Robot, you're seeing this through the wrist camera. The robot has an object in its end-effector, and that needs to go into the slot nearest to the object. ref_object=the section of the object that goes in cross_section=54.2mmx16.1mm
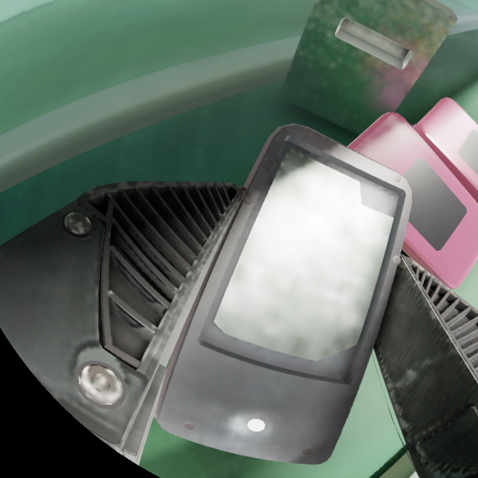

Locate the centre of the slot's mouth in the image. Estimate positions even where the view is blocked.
(373, 43)

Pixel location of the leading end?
(347, 155)

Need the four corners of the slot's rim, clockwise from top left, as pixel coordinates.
(343, 15), (414, 52), (402, 70), (333, 36)

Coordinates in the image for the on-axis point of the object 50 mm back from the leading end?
(297, 293)

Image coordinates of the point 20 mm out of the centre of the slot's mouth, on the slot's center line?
(370, 54)

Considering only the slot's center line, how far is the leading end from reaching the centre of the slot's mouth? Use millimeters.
112 mm

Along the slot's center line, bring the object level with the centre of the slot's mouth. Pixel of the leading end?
(379, 40)

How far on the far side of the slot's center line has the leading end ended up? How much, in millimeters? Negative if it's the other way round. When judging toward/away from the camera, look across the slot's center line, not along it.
-3

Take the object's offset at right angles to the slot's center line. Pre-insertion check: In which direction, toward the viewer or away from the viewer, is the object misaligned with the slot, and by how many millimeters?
Toward the viewer, 3 mm

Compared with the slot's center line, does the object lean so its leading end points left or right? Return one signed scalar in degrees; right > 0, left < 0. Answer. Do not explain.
3

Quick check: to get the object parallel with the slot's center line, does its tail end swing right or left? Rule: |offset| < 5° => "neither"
neither

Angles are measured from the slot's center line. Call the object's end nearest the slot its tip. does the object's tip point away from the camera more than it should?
no

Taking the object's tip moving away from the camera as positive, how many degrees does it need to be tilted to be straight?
17°

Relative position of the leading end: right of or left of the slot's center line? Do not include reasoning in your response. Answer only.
right

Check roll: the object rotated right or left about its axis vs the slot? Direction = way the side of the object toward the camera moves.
right

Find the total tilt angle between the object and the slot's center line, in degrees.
17°
